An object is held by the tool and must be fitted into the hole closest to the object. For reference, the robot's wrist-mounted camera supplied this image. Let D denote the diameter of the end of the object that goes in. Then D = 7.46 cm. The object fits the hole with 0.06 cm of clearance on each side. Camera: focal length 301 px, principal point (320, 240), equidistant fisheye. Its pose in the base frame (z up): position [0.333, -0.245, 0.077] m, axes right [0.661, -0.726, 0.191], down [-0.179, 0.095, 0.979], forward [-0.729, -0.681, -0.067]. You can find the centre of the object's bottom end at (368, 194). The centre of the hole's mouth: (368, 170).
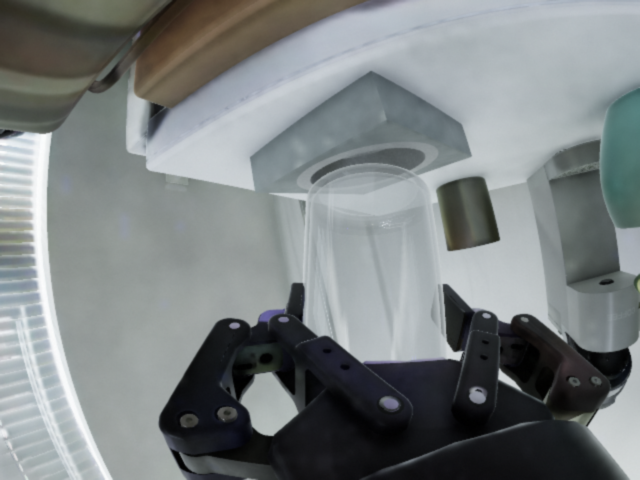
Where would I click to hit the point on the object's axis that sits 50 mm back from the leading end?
(372, 275)

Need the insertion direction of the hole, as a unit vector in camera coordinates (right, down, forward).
[-0.19, -0.98, 0.07]

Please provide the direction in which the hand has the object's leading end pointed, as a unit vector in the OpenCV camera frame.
[0.02, -0.93, 0.36]

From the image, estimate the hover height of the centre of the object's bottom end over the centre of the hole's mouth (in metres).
0.017 m

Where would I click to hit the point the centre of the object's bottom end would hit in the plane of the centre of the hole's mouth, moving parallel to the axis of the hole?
(361, 168)

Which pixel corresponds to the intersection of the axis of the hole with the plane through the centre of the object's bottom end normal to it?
(374, 196)

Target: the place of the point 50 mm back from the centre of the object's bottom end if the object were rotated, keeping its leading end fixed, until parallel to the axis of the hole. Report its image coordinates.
(384, 276)

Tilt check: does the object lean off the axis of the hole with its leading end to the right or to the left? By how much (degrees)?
Right, 8 degrees

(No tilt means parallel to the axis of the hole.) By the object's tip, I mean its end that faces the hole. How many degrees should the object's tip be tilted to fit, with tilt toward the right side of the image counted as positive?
-8°

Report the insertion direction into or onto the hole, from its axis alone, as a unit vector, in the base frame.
[0.00, 0.00, -1.00]

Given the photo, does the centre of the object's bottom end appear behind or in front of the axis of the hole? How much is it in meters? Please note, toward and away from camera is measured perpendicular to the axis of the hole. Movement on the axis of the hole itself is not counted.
Can't tell exactly from this view: probably between 0.011 m in front and 0.000 m. I'd look again from closer, or from another side.

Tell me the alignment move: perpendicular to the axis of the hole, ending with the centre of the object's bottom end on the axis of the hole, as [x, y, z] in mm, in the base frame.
[-2.4, -9.6, 0.0]

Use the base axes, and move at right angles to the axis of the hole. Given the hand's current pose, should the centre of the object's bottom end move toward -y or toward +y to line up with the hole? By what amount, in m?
-y, 0.010 m

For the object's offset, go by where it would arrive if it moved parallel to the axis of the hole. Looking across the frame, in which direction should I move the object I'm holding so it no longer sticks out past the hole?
To the right.

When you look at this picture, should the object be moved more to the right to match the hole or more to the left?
right

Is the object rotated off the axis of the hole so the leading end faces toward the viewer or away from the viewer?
Away

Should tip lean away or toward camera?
toward
